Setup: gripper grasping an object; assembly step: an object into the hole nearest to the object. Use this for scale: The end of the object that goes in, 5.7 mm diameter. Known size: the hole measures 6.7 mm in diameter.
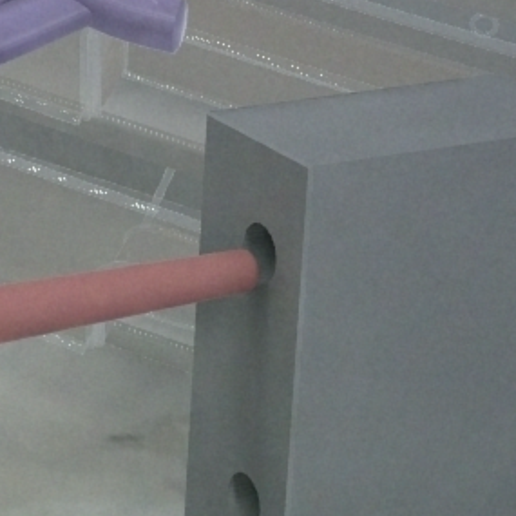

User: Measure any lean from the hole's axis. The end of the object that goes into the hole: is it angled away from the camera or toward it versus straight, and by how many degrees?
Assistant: Away from the camera, 3°
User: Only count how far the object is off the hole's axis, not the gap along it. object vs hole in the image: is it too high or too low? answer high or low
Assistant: low
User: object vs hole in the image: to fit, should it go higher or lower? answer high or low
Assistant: high
